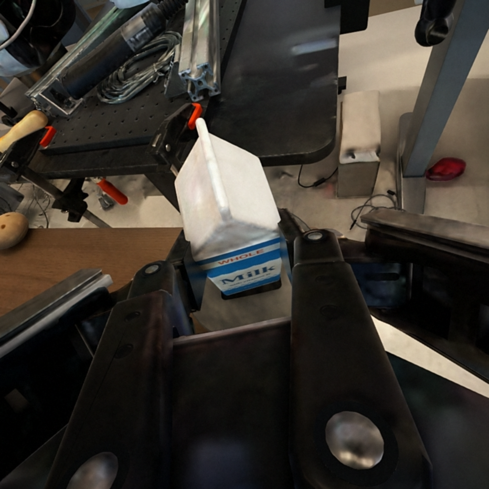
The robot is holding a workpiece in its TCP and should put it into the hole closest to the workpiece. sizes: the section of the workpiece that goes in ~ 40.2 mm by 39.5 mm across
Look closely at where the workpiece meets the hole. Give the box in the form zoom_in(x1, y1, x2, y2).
zoom_in(60, 90, 320, 350)
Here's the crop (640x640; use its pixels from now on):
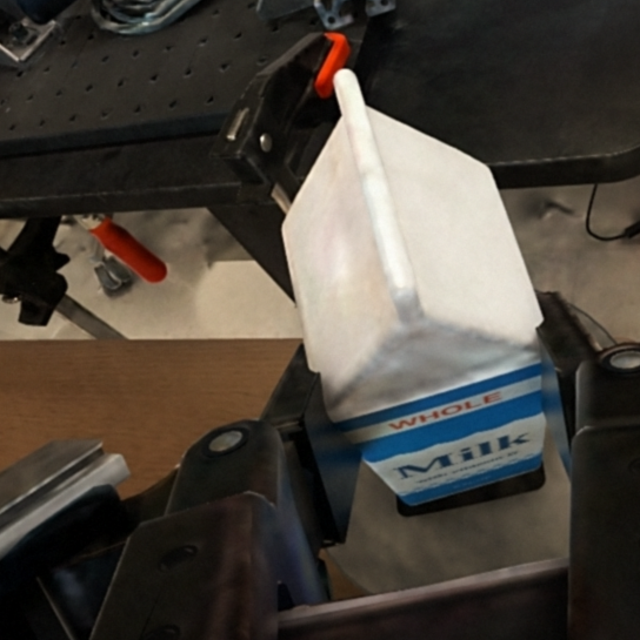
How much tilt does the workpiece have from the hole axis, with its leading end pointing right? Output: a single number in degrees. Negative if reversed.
-10
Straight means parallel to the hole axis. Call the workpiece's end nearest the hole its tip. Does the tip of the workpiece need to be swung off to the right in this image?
Yes.
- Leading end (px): x=456, y=422
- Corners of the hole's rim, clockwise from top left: x=387, y=383, x=522, y=349, x=549, y=489, x=397, y=520
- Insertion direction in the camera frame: [0.29, 0.44, 0.85]
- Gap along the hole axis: 6.3 mm
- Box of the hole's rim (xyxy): [387, 349, 549, 520]
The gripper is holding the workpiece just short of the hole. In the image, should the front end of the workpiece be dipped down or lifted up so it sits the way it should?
down
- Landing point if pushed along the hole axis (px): x=462, y=430
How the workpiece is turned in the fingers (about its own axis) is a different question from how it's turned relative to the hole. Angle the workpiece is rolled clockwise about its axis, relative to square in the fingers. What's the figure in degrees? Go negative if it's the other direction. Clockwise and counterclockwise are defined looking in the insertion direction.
-5
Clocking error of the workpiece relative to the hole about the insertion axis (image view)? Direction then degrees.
CCW 7 deg
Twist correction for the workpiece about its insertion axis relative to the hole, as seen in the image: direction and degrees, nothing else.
clockwise 7°
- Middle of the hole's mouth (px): x=461, y=432
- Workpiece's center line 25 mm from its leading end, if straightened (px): x=427, y=383
